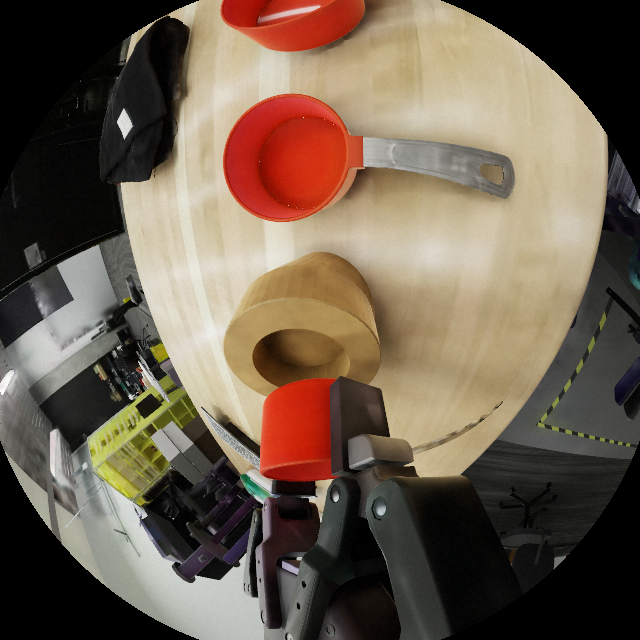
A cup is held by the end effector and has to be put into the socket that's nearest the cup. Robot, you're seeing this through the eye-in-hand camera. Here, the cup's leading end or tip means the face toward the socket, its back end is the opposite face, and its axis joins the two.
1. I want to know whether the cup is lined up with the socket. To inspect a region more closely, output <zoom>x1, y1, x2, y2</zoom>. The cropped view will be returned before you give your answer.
<zoom>200, 280, 440, 520</zoom>
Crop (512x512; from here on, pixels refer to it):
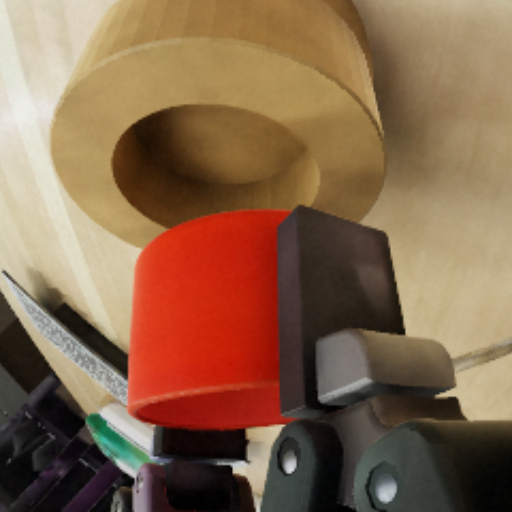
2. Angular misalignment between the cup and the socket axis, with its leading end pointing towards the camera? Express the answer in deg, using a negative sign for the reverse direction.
4
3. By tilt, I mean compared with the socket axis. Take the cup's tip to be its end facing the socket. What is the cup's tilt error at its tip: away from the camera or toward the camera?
The tip is off by 4° toward the camera.
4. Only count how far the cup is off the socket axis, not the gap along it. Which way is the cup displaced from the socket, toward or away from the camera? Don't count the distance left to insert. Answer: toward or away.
away
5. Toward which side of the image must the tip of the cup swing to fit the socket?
Right
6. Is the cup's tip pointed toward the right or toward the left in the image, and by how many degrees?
Toward the left, 8°
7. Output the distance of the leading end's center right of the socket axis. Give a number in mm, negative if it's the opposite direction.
8.8
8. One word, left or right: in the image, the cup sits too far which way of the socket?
right
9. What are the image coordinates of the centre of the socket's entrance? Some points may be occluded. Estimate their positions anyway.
[214, 182]
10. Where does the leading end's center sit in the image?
[244, 262]
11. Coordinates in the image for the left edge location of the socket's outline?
[111, 172]
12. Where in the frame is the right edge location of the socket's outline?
[318, 190]
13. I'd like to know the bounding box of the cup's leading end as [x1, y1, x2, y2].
[138, 204, 350, 301]
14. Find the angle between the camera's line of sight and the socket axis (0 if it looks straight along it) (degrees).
51°
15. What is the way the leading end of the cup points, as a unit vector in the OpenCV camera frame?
[-0.11, -0.68, 0.72]
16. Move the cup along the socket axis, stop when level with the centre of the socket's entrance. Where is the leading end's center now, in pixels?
[248, 194]
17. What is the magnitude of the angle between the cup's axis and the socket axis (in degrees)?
9°
